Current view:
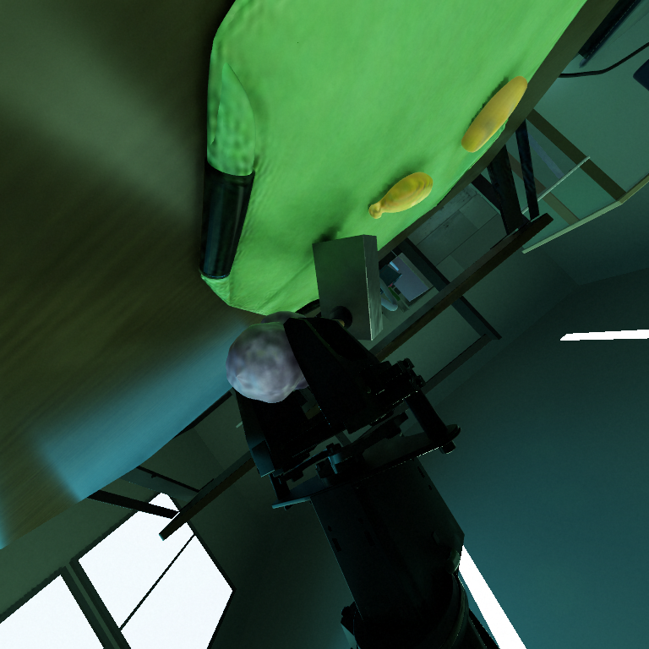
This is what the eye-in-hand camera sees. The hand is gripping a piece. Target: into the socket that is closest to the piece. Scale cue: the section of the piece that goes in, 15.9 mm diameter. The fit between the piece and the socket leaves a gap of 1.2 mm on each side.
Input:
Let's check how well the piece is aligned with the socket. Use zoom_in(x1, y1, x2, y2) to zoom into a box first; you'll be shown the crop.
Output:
zoom_in(310, 280, 410, 380)
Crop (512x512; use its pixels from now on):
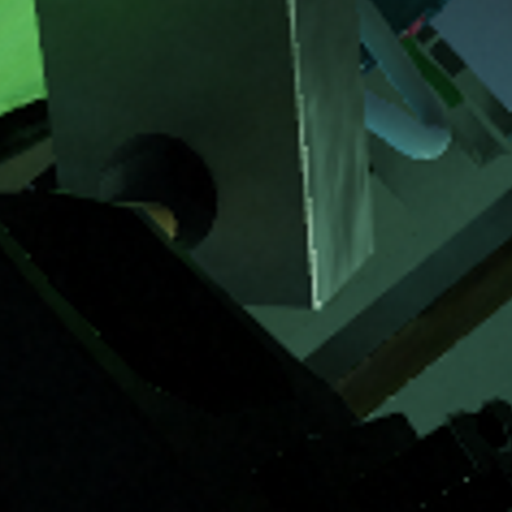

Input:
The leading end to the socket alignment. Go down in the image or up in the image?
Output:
up

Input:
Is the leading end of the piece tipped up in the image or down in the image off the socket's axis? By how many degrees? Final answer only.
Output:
2° down

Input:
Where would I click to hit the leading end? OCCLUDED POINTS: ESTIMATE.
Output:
[162, 221]

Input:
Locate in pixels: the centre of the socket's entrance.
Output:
[155, 195]

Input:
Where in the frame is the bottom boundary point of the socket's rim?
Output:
[154, 257]

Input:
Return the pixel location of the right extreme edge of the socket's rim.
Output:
[217, 204]

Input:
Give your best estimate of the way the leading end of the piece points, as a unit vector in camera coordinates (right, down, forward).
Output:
[0.51, -0.23, 0.83]

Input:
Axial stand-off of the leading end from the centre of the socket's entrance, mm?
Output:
1 mm

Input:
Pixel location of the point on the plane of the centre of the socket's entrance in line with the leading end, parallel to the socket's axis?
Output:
[166, 218]
